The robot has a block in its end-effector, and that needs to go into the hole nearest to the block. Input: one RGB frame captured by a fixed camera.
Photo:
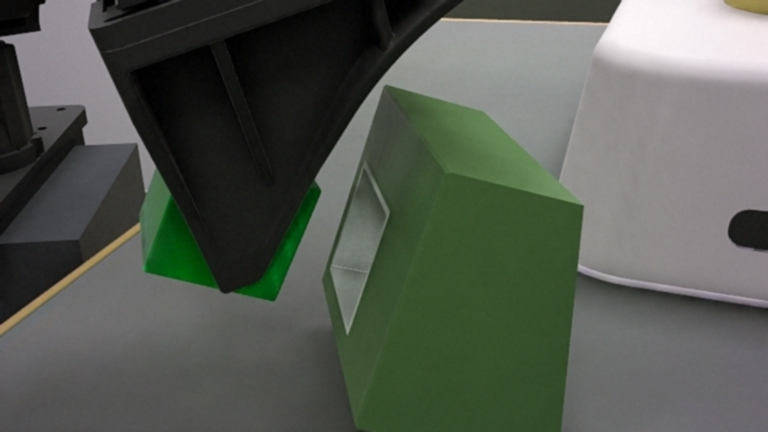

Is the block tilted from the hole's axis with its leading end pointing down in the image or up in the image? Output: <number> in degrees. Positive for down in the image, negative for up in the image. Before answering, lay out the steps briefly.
Leading end at [285, 220]
30 mm back along its center line: [191, 194]
If it were straight, that would be at [188, 199]
The difference has a component of 5.9 px up in the image
At about 3.36 px/mm, that's 5.9 / 3.36 = 1.8 mm
Its rear end leans asin(1.8 / 30) = 3° that way, so its leading end points down in the image
So: 3

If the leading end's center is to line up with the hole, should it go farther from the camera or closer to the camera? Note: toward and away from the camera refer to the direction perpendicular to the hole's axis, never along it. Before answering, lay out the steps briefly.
Leading end at [285, 220], hole at [356, 243]
Gap along the axis ≈ 23.3 mm
Pushed straight in, it lands at [356, 235]
Its miss has a component of 2.1 px farther from the camera
Scale that way ≈ 0.81 px/mm
Offset = 2.1 / 0.81 = 2.6 mm
So: closer

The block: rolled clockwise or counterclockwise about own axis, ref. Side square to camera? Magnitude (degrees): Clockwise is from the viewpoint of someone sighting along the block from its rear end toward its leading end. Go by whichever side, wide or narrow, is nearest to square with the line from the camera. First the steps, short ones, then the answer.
Across its leading end, its midline runs from [264, 272] to [307, 166]
Square to the camera, that would run from [268, 278] to [301, 163]
So it's rolled about 20° clockwise
So: clockwise, 20°

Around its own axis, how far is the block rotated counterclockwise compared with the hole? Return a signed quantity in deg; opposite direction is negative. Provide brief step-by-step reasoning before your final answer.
Across its leading end, its midline runs from [264, 272] to [307, 166]
Matched to the hole, that would run from [263, 271] to [308, 167]
So it's rolled about 2° counterclockwise
So: 2

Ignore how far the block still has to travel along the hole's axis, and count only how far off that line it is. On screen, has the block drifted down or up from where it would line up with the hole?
Up

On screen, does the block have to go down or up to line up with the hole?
Down

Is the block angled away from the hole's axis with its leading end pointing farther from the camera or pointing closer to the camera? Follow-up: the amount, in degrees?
farther, 9°

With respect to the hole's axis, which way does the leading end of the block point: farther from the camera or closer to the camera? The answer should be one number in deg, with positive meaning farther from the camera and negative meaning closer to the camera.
9
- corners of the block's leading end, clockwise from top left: [294, 146], [322, 191], [275, 303], [254, 245]
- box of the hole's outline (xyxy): [332, 166, 386, 327]
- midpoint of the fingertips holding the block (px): [233, 249]
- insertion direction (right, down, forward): [0.94, 0.21, 0.29]
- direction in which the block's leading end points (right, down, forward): [0.87, 0.26, 0.43]
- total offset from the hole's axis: 3.5 mm
